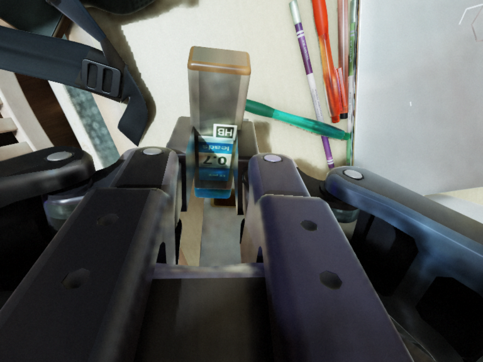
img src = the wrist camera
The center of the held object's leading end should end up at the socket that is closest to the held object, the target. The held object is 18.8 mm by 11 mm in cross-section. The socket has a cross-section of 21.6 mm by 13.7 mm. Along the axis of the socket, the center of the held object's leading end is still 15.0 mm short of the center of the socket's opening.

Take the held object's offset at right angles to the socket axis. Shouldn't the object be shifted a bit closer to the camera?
No

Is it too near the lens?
Yes

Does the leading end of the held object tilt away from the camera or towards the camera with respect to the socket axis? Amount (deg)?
Away, 12 deg

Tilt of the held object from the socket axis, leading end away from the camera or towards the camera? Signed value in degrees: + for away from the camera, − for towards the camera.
12

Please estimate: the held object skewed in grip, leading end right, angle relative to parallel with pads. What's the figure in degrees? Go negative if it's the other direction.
-1

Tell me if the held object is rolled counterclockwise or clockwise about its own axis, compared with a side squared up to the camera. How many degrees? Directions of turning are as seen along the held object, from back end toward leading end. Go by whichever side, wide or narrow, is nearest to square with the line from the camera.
Counterclockwise, 1 deg

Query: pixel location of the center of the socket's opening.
(231, 197)

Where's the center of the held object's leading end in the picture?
(212, 190)

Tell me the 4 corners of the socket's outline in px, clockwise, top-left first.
(214, 189), (247, 190), (249, 206), (213, 205)

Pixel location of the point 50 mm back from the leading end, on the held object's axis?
(216, 118)

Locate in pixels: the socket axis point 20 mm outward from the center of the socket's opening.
(234, 173)

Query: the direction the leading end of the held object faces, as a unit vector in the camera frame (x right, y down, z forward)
[-0.13, 0.58, 0.80]

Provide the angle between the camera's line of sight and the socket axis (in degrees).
44 deg

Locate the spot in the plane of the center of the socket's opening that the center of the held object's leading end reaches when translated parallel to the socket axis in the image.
(211, 209)
